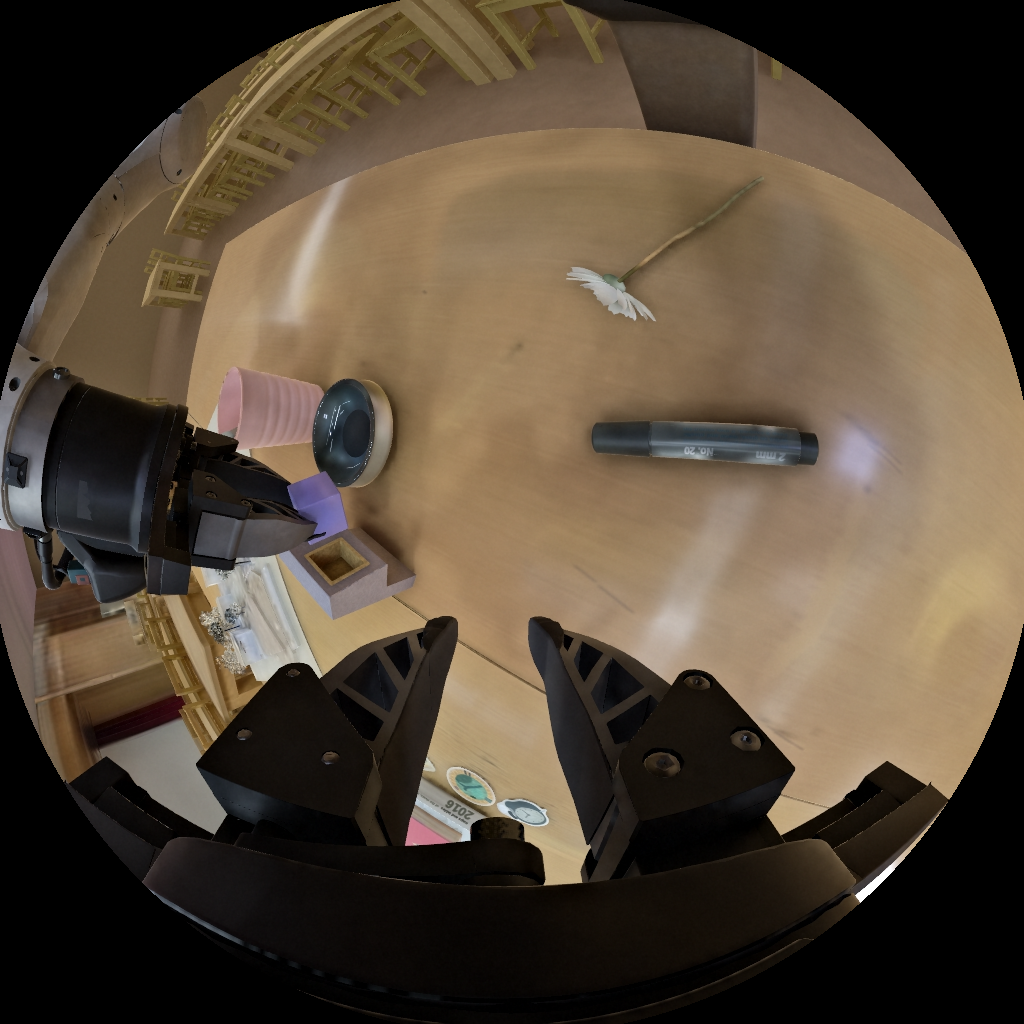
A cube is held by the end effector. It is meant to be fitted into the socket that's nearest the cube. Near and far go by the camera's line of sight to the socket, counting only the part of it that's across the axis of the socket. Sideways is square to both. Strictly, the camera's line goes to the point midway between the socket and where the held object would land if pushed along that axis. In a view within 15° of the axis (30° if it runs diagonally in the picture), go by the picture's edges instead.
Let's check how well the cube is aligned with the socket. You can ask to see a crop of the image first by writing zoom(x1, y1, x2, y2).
zoom(230, 420, 430, 620)
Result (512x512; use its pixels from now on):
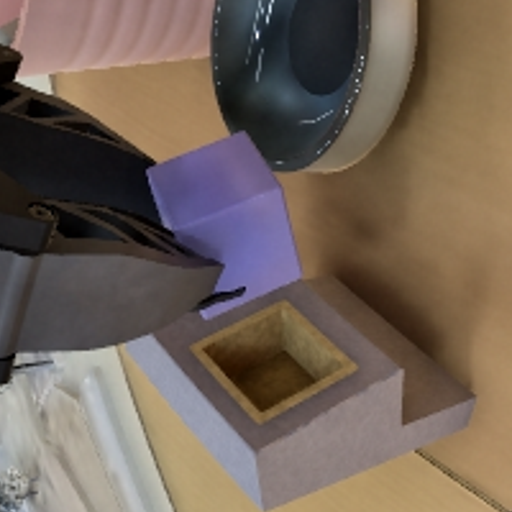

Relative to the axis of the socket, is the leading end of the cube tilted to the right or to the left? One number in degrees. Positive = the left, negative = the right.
-10.6

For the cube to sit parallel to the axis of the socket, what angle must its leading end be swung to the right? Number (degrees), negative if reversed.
-10.6

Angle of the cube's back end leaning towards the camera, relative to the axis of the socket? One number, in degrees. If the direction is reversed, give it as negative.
+2.0

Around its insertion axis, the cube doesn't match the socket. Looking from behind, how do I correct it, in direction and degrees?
Counter-clockwise by 12.9°

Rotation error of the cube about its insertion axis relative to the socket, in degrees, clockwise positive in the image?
+12.9

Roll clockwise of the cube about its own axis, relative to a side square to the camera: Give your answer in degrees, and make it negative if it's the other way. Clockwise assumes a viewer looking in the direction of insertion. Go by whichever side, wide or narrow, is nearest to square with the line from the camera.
-8.1

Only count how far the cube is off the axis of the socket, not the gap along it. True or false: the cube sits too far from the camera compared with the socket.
False
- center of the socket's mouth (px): x=272, y=357
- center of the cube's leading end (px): x=236, y=266
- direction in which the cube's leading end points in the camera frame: [-0.11, 0.76, 0.64]
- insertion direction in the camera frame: [-0.26, 0.81, 0.53]
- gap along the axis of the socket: 36.9 mm
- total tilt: 10.7°
